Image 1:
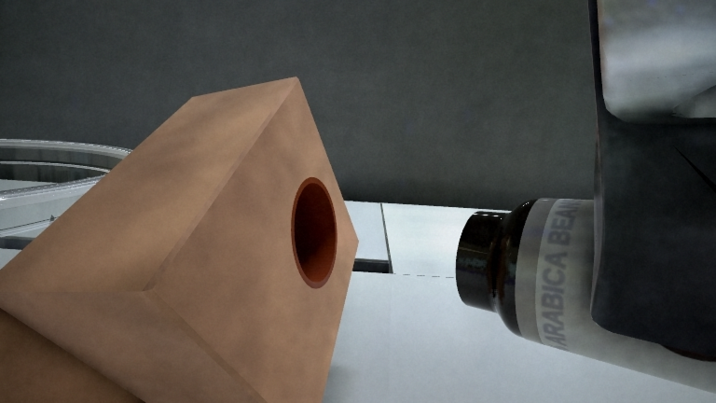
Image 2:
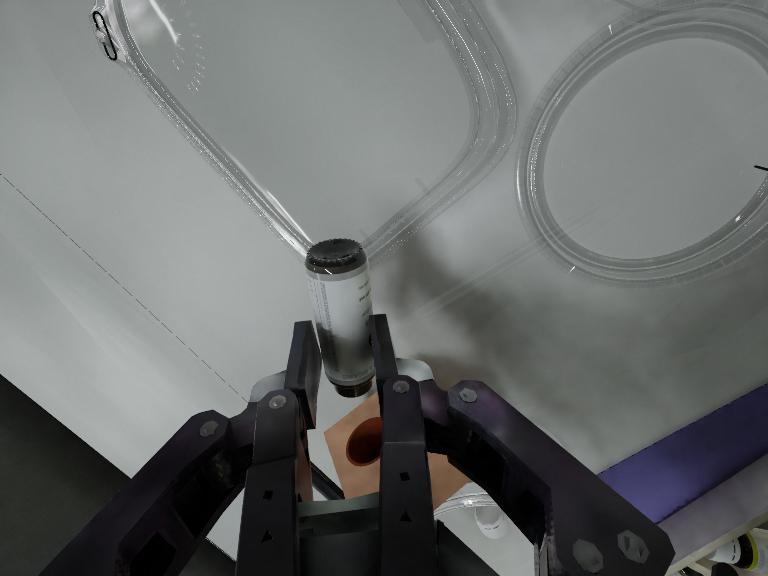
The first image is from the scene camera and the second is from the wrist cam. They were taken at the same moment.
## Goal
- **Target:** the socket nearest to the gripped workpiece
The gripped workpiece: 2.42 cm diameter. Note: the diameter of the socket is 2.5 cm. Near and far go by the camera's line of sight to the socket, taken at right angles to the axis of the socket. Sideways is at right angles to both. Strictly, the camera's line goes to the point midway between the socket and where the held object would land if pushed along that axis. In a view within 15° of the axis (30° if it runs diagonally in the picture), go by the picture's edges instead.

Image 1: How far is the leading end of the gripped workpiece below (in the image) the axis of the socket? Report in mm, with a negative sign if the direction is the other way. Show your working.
Leading end at [477, 258], socket at [317, 232]
Gap along the axis ≈ 38.1 mm
Pushed straight in, it lands at [298, 263]
Its miss has a component of 30.1 px toward the bottom of the picture
Scale that way ≈ 4.22 px/mm
Offset = 30.1 / 4.22 = 7.1 mm
Final answer: 7.1
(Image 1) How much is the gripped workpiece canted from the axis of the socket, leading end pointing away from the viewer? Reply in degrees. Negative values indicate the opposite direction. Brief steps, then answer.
If it were straight, the gripped workpiece would be seen about 90° from end-on
It's seen about 68° from end-on
Its rear end leans 90 - 68 = 22° toward the viewer, so its leading end points away from the viewer
Final answer: 22
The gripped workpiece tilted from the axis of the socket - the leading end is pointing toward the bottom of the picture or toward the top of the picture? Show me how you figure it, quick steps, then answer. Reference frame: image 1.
Leading end at [477, 258]
10 mm back along its center line: [532, 267]
If it were straight, that would be at [534, 256]
The difference has a component of 9.1 px toward the bottom of the picture
At about 5.69 px/mm, that's 9.1 / 5.69 = 1.6 mm
Its rear end leans asin(1.6 / 10) = 9° that way, so its leading end points toward the top of the picture
Final answer: Up
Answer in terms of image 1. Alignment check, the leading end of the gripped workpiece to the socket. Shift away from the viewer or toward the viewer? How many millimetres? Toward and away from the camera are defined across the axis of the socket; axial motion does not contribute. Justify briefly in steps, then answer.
Image 1: leading end at [477, 258], socket at [317, 232]
Image 2: leading end at [353, 382], socket at [368, 440]
Let g be the gap along the axis, d the offset away from image 1's camera, and s the offset downward in image 1
s ≈ 7.1 mm
In image 1 it looks 30.2 mm out along the axis: 0.91 g + 0.41 d - 0.02 s = 30.2
In image 2 it looks 11.8 mm across the axis (right is positive): -0.53 d + 0.85 s = 11.8
Solving: g = 38.2 mm, d = -10.9 mm
Final answer: 10.9 mm away
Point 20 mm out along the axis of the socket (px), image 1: [394, 227]
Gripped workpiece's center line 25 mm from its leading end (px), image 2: [347, 342]
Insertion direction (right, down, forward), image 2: [0.47, 0.75, 0.46]
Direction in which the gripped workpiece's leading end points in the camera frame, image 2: [0.06, 0.85, 0.53]
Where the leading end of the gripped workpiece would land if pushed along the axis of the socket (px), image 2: [390, 429]
